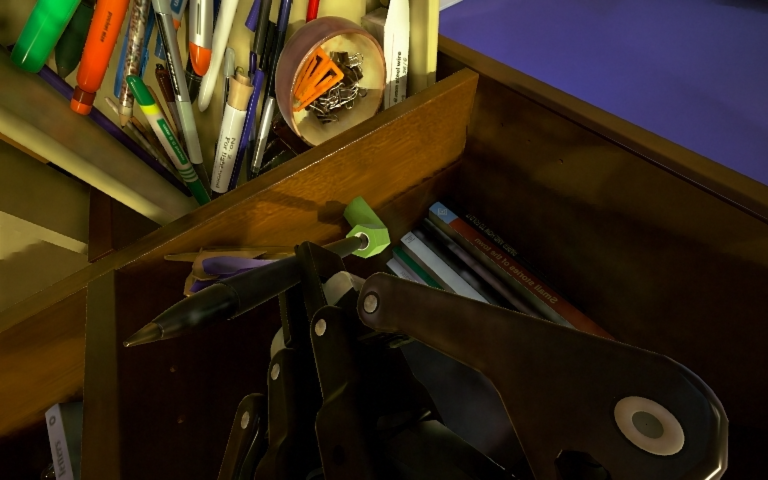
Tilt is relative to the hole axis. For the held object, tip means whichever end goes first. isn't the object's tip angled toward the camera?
no

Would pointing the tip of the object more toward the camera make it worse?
No

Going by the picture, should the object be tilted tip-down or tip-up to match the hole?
tip-down

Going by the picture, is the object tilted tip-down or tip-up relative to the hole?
tip-up

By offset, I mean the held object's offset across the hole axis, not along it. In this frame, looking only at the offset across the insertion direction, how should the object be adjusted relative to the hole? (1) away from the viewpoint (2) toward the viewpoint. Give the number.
1

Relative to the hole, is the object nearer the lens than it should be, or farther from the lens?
Nearer

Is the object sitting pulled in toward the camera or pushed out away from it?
Pulled in toward the camera, 2 mm.
